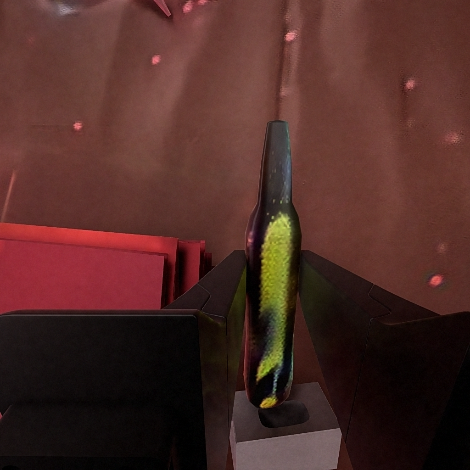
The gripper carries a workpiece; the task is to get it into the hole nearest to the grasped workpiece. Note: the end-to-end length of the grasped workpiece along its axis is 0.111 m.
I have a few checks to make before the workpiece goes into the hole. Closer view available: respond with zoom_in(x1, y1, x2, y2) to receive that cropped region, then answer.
zoom_in(150, 210, 410, 470)
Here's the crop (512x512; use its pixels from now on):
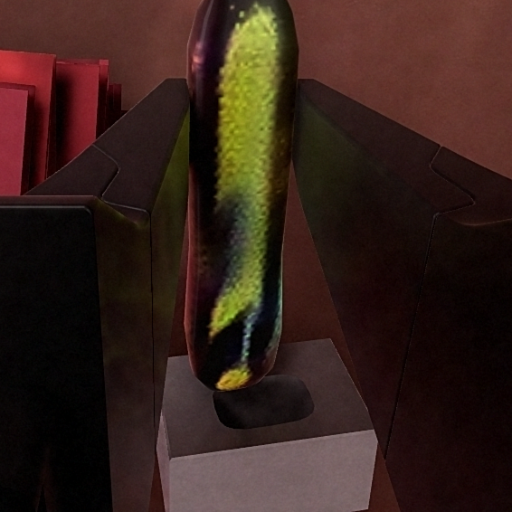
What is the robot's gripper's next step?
Tilt the workpiece's back end 2.6° away from the viewer, pivoting on its leading end. Shift the workpiece 7.1 mm to the right. Then push it straight in.
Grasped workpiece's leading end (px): [230, 381]
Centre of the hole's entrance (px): [262, 400]
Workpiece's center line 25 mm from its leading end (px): [234, 288]
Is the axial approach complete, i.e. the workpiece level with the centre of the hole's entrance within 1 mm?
No
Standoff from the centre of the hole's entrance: 3.7 mm
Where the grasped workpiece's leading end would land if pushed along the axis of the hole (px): [229, 394]
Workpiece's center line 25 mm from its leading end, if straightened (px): [234, 284]
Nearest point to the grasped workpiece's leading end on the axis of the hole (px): [263, 387]
